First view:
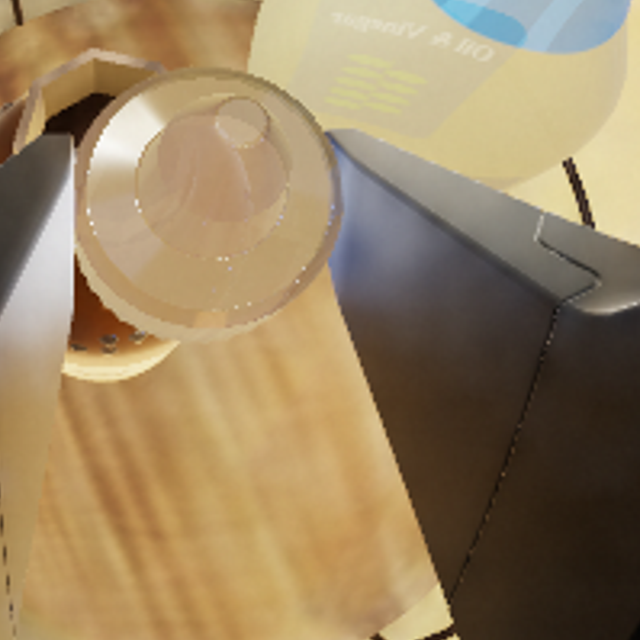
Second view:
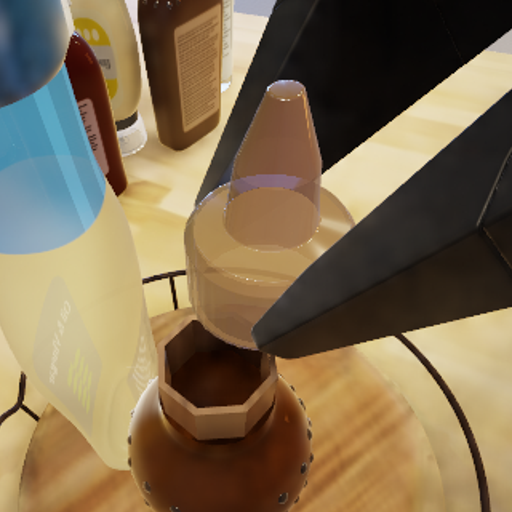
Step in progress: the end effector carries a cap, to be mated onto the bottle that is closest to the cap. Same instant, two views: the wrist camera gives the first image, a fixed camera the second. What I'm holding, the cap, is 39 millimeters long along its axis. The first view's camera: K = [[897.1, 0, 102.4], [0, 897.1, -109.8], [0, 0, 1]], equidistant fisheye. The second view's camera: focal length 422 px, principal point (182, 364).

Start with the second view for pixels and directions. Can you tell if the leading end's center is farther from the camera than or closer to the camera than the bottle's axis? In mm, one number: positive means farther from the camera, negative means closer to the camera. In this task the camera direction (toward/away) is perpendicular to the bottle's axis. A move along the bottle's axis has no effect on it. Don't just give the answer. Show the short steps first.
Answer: The second view: leading end at (262, 289), bottle at (215, 359)
The first view: leading end at (194, 223), bottle at (107, 132)
Let g be the gap along the axis, d the offset away from the second view's camera, and s the offset to the right in the second view
s ≈ 8.5 mm
In the second view it looks 14.1 mm out along the axis: 0.52 g + 0.85 d - 0.08 s = 14.1
In the first view it looks 11.1 mm across the axis (right is positive): 0.94 d - 0.35 s = 11.1
Solving: g = 3.9 mm, d = 15.0 mm
Answer: 15.0
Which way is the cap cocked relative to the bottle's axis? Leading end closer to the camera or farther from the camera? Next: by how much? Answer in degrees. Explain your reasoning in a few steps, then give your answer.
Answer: If it were straight, the cap would be seen about 41° from end-on
It's seen about 41° from end-on
Its upper end leans 41 - 41 = 0°
Answer: 0°
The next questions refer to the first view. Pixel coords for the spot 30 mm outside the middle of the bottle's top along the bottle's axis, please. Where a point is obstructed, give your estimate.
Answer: (109, 38)
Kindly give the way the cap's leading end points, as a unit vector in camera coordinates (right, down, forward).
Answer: [-0.01, 0.56, 0.83]
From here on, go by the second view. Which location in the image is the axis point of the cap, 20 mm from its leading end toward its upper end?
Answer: (271, 209)
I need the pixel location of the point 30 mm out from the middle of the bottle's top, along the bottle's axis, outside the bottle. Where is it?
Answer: (212, 247)
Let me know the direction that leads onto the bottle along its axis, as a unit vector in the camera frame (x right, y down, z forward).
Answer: [0.08, 0.51, 0.86]
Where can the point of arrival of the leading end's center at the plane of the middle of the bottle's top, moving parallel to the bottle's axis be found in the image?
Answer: (260, 302)
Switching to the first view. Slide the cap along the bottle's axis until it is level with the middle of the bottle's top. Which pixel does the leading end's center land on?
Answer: (191, 230)
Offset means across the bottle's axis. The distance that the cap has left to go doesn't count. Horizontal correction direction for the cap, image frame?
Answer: left
